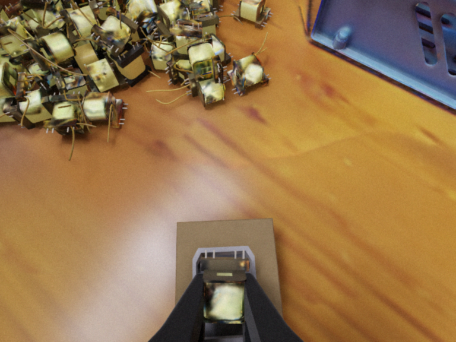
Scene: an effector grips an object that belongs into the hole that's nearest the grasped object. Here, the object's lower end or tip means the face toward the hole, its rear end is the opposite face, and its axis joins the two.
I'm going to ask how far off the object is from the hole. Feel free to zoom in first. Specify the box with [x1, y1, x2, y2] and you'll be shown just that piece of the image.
[160, 182, 320, 342]
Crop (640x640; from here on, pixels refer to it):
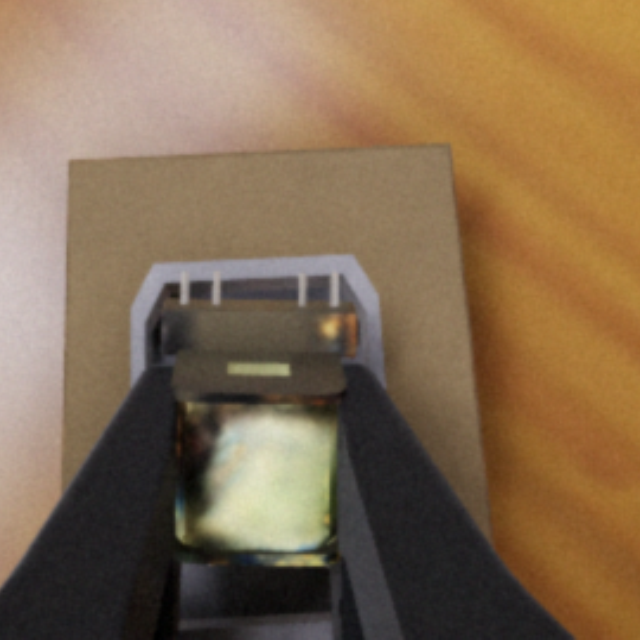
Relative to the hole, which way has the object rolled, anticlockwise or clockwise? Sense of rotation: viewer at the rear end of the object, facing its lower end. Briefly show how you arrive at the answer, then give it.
Across its lower end, its midline runs from (162, 409) to (352, 412)
Matched to the hole, that would run from (162, 415) to (351, 406)
So it's rolled about 4° clockwise
Answer: clockwise
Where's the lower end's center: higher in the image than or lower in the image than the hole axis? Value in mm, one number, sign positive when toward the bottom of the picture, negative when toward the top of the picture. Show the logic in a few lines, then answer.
Lower end at (257, 411), hole at (260, 442)
Gap along the axis ≈ 9.2 mm
Pushed straight in, it lands at (257, 416)
Its miss has a component of 26.4 px toward the top of the picture
Scale that way ≈ 11.19 px/mm
Offset = 26.4 / 11.19 = 2.4 mm
Answer: -2.4
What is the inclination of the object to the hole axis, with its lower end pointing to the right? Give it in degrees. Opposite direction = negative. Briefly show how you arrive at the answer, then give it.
Lower end at (257, 411)
10 mm back along its center line: (257, 456)
If it were straight, that would be at (256, 404)
The difference has a component of 0.7 px to the right
At about 12.23 px/mm, that's 0.7 / 12.23 = 0.1 mm
Its rear end leans asin(0.1 / 10) = 1° that way, so its lower end points to the left
Answer: -1
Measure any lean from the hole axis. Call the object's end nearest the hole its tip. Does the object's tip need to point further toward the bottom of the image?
Yes
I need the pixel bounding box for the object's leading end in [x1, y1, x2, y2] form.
[159, 266, 354, 556]
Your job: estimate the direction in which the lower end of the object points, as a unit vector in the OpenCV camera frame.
[-0.01, 0.01, 1.00]
